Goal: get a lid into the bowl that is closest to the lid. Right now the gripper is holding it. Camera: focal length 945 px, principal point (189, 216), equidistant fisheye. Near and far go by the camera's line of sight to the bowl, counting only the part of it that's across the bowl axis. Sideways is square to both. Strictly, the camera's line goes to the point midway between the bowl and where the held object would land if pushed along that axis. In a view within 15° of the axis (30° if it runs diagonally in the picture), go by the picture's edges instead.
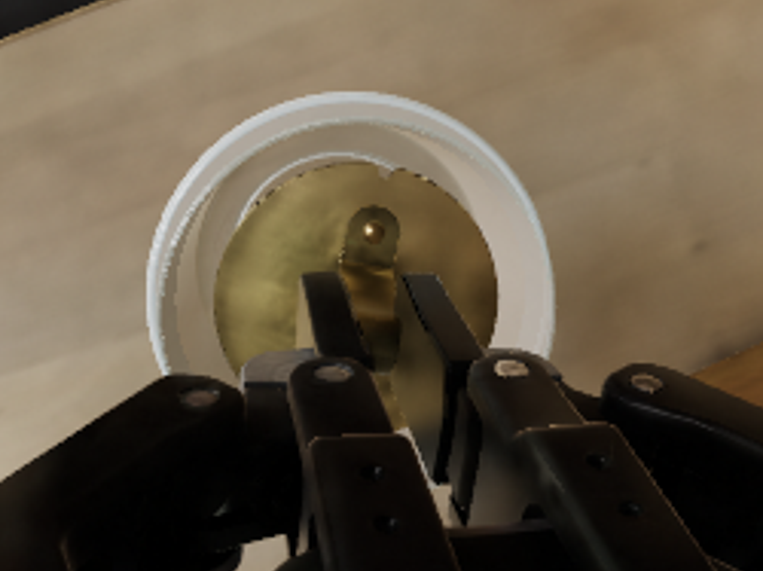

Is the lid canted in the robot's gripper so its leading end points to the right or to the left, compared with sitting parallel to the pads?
right

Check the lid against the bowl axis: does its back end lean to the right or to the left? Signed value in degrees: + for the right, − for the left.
-2

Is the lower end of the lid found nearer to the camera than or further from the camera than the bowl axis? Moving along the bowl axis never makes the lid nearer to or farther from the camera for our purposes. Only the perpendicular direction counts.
nearer

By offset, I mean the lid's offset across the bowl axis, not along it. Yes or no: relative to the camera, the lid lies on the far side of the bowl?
No

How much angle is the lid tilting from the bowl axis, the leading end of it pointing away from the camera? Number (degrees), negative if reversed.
-1

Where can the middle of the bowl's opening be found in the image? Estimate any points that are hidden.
(359, 322)

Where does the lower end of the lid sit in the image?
(357, 303)

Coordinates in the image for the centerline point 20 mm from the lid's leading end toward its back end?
(363, 331)

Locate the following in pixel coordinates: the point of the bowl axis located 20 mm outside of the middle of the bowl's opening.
(368, 349)

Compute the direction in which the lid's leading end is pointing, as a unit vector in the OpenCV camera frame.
[0.11, -0.18, 0.98]

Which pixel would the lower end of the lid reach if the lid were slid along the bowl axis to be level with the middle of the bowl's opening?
(356, 302)

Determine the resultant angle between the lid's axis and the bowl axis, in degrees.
2°
